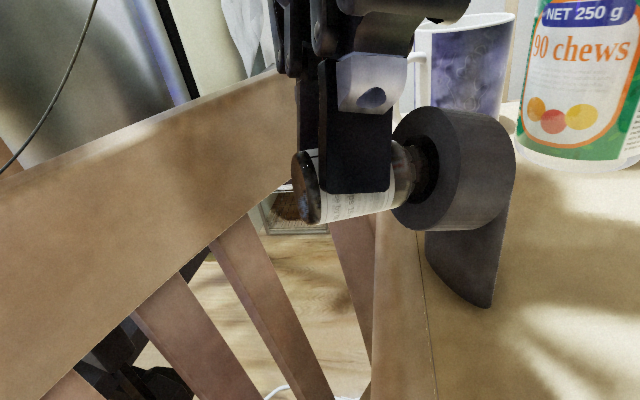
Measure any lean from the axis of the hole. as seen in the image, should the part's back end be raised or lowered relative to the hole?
it should be raised.
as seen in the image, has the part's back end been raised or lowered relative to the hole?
it's been lowered.
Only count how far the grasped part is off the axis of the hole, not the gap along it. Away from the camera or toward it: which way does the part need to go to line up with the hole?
away
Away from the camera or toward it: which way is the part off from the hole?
toward
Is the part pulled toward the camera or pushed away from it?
pulled
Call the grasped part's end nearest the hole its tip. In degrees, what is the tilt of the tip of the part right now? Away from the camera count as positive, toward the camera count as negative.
-4.0°
